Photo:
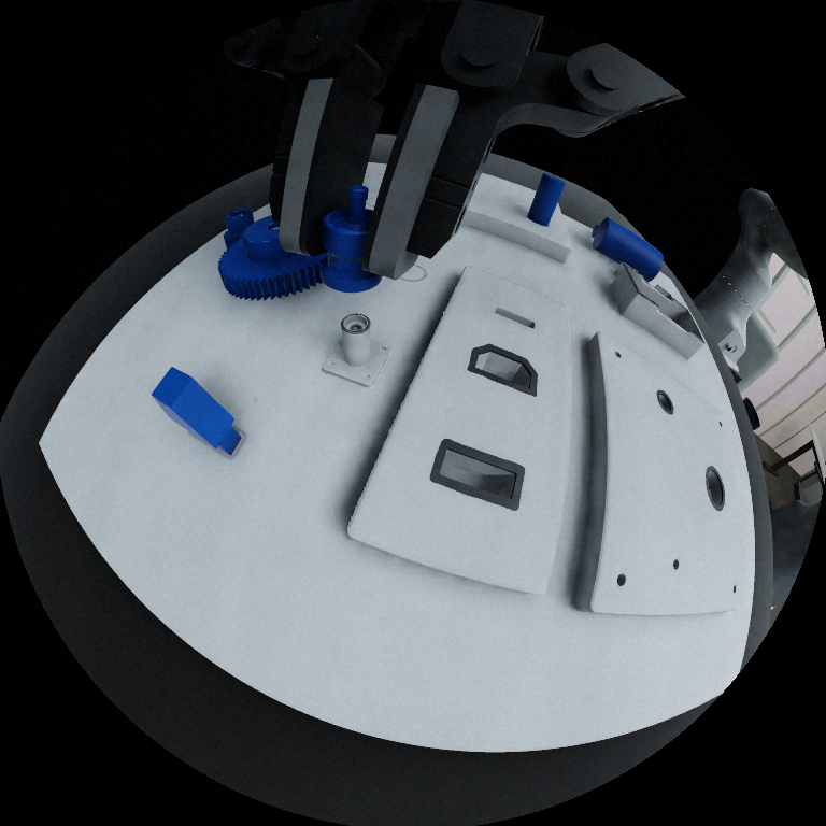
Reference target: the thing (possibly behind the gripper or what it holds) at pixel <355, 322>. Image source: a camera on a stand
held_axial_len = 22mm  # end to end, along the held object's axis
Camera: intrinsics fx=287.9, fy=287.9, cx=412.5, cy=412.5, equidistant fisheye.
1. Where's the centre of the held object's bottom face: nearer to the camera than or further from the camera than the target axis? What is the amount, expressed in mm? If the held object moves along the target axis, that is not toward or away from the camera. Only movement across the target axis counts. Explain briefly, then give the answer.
Leading end at (351, 275), target at (355, 322)
Gap along the axis ≈ 17.0 mm
Pushed straight on, it lands at (353, 326)
Its miss has a component of 3.6 px nearer to the camera
Scale that way ≈ 2.42 px/mm
Offset = 3.6 / 2.42 = 1.5 mm
Final answer: 1.5 mm nearer
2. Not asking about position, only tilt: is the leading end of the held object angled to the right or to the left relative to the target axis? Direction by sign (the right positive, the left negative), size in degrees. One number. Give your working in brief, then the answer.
Leading end at (351, 275)
20 mm back along its center line: (358, 197)
If it were straight, that would be at (351, 195)
The difference has a component of 6.9 px to the right
At about 5.17 px/mm, that's 6.9 / 5.17 = 1.3 mm
Its upper end leans asin(1.3 / 20) = 4° that way, so its leading end points to the left
Final answer: -4
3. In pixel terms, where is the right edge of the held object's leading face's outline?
(382, 275)
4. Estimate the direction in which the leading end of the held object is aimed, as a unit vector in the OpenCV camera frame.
[-0.19, 0.46, 0.87]
